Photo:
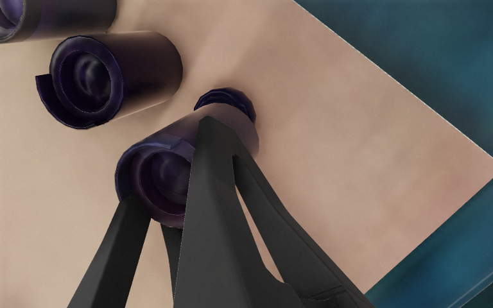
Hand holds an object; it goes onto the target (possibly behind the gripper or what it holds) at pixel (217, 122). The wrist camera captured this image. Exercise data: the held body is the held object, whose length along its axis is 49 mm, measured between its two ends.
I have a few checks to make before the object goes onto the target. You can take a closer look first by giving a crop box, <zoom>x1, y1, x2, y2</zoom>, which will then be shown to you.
<zoom>140, 80, 280, 220</zoom>
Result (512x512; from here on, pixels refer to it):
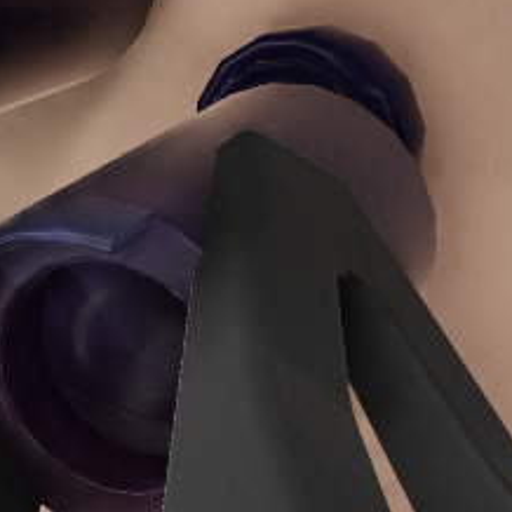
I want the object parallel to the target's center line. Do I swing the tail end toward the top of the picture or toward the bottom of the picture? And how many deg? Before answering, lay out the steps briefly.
Leading end at (301, 222)
30 mm back along its center line: (178, 322)
If it were straight, that would be at (175, 312)
The difference has a component of 10.4 px toward the bottom of the picture
At about 10.63 px/mm, that's 10.4 / 10.63 = 1.0 mm
Its tail end leans asin(1.0 / 30) = 2° that way, so its leading end points toward the top of the picture
Answer: up, 2°
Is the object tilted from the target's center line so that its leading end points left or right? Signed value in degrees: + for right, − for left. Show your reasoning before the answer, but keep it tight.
Leading end at (301, 222)
30 mm back along its center line: (178, 322)
If it were straight, that would be at (175, 312)
The difference has a component of 1.7 px right
At about 10.29 px/mm, that's 1.7 / 10.29 = 0.2 mm
Its tail end leans asin(0.2 / 30) = 0° that way
Answer: 0
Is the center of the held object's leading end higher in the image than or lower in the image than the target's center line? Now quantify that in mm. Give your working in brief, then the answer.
Leading end at (301, 222), target at (285, 154)
Gap along the axis ≈ 3.5 mm
Pushed straight on, it lands at (313, 214)
Its miss has a component of 57.1 px toward the bottom of the picture
Scale that way ≈ 9.01 px/mm
Offset = 57.1 / 9.01 = 6.3 mm
Answer: lower, 6.3 mm
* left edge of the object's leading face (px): (169, 210)
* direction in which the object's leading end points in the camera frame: [0.31, -0.32, 0.89]
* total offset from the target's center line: 7.1 mm
